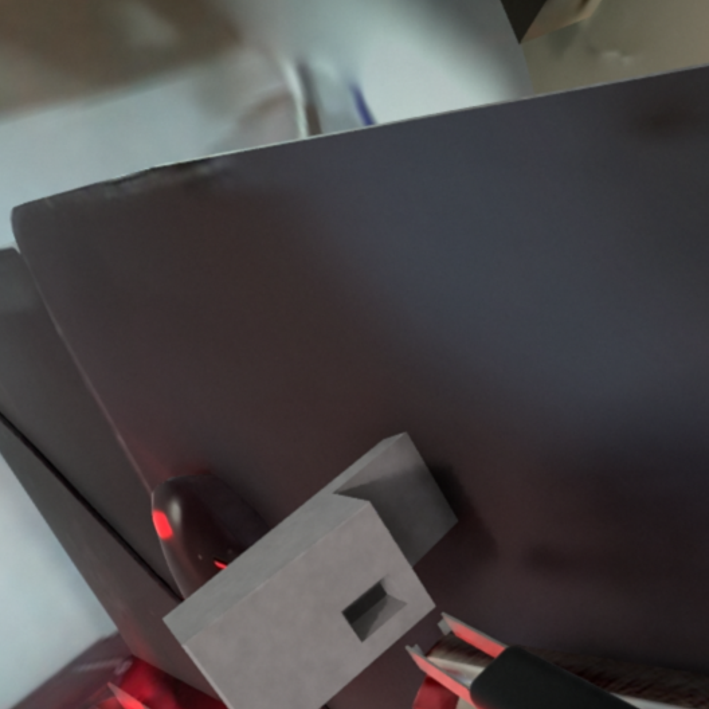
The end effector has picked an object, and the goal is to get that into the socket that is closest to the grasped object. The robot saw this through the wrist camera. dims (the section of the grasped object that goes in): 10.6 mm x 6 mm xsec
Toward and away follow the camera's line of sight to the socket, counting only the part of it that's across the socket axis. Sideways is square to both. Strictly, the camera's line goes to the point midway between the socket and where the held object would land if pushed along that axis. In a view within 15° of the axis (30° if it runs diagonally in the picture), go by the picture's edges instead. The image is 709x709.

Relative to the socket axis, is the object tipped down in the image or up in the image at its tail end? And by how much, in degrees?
down, 2°
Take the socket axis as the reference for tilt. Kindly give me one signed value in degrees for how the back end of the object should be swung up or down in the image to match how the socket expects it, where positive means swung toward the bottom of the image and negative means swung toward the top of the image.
-2°
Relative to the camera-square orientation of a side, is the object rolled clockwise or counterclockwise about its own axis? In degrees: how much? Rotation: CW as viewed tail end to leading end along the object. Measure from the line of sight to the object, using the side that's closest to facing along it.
clockwise, 20°
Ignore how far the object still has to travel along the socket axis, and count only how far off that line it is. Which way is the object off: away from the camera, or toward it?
away
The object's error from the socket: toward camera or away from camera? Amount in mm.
Away from camera, 7.1 mm.
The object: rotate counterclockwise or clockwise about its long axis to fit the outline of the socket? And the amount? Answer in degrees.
clockwise, 2°
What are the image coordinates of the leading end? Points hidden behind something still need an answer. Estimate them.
(430, 639)
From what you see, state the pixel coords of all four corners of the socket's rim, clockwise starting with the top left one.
(340, 611), (388, 572), (407, 603), (361, 643)
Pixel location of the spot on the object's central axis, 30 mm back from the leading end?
(507, 686)
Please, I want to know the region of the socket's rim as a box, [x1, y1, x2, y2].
[340, 572, 407, 643]
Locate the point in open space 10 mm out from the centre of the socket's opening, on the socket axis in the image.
(393, 617)
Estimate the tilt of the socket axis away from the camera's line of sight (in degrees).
26°
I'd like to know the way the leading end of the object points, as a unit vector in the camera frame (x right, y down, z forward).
[-0.47, -0.02, 0.88]
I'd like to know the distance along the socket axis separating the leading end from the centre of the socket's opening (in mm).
15.4 mm
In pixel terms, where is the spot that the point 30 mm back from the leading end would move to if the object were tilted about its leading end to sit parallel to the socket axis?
(509, 680)
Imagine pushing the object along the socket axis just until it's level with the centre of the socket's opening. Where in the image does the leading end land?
(399, 623)
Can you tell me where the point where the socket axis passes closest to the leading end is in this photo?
(405, 622)
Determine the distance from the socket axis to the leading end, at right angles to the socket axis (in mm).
7.2 mm
